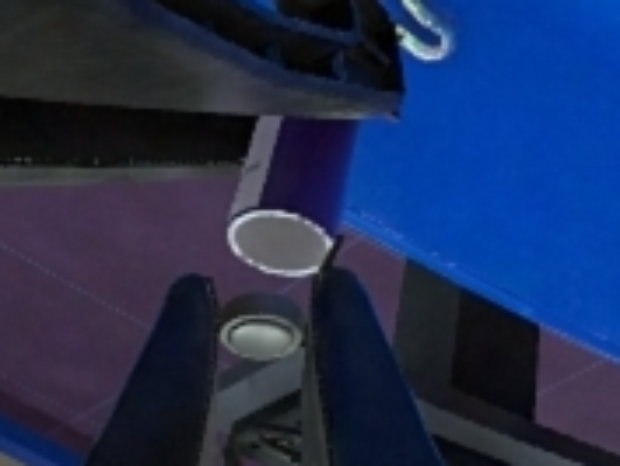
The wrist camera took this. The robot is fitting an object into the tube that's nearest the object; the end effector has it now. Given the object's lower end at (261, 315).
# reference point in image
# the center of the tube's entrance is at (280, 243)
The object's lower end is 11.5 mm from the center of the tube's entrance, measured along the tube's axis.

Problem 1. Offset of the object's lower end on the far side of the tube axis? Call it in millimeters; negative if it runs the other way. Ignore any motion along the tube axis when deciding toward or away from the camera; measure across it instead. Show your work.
Leading end at (261, 315), tube at (280, 243)
Gap along the axis ≈ 11.5 mm
Pushed straight in, it lands at (284, 232)
Its miss has a component of 11.6 px towards the camera
Scale that way ≈ 5.05 px/mm
Offset = 11.6 / 5.05 = 2.3 mm
Final answer: -2.3
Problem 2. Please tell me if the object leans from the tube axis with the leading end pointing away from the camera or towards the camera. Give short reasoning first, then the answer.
If it were straight, the object would be seen about 59° from end-on
It's seen about 53° from end-on
Its tail end leans 59 - 53 = 6° towards the camera, so its leading end points away from the camera
Final answer: Away
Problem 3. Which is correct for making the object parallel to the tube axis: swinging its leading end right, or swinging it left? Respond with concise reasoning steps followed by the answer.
Leading end at (261, 315)
10 mm back along its center line: (258, 392)
If it were straight, that would be at (239, 394)
The difference has a component of 18.0 px right
At about 10.21 px/mm, that's 18.0 / 10.21 = 1.8 mm
Its tail end leans asin(1.8 / 10) = 10° that way, so its leading end points left
Final answer: Right
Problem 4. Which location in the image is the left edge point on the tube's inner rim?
(234, 232)
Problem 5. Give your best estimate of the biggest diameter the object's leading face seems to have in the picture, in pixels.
84
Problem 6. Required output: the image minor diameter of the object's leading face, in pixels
48
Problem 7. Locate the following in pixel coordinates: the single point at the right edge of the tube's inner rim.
(327, 254)
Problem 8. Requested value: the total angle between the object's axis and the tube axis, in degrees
12
